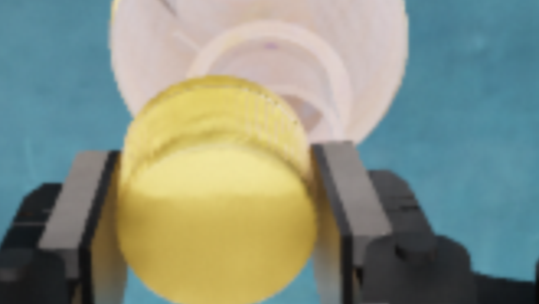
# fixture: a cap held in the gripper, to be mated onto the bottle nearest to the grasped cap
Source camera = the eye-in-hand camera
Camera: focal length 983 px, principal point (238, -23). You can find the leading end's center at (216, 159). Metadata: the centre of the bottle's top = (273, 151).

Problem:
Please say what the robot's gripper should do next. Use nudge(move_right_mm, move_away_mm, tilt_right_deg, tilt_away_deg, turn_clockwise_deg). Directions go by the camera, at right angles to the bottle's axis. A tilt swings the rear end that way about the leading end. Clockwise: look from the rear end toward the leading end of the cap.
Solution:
nudge(9.6, 2.8, -1, -1, 0)
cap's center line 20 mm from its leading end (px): (218, 229)
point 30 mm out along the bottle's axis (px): (283, 251)
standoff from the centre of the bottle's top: 7.3 mm
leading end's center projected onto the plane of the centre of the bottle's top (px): (216, 139)
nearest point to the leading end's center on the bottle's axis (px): (275, 172)
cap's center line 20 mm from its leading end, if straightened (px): (215, 226)
